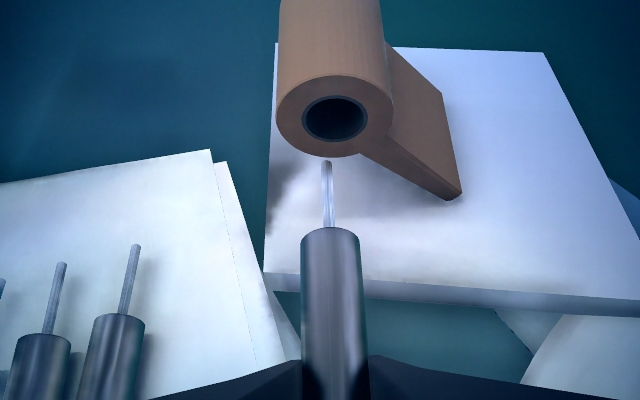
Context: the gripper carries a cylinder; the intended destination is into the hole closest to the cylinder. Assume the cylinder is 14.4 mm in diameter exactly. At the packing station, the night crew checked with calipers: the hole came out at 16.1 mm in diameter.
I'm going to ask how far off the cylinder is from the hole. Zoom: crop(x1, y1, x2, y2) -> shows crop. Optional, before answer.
crop(140, 0, 490, 350)
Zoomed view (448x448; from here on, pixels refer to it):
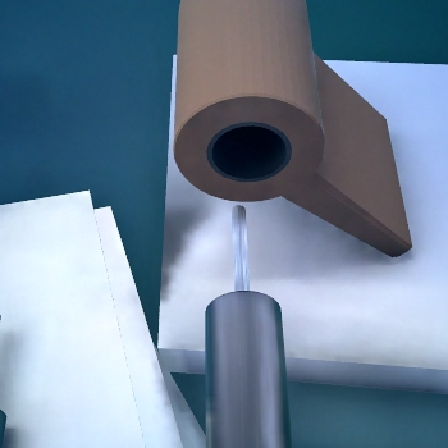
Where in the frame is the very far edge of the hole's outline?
(249, 178)
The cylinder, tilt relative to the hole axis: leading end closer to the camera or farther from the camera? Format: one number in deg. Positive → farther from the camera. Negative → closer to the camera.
2
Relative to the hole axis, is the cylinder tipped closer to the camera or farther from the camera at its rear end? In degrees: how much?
closer, 2°
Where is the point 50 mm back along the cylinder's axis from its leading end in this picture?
(248, 425)
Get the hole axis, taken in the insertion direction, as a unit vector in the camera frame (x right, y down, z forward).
[-0.02, -0.80, 0.59]
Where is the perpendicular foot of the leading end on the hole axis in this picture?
(250, 192)
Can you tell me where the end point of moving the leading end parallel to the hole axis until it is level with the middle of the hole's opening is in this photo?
(237, 169)
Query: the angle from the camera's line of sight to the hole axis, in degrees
46°
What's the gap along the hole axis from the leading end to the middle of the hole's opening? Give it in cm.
1.12 cm
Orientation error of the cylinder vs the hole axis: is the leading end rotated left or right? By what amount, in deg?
left, 1°
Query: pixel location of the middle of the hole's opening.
(249, 153)
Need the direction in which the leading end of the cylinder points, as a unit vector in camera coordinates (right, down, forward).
[-0.03, -0.78, 0.62]
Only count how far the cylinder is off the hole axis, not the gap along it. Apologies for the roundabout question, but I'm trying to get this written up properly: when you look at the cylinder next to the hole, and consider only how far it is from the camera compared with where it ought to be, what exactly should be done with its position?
Move it closer to the camera
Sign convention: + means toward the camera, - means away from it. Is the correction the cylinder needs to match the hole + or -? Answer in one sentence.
The correction is +.
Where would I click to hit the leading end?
(238, 208)
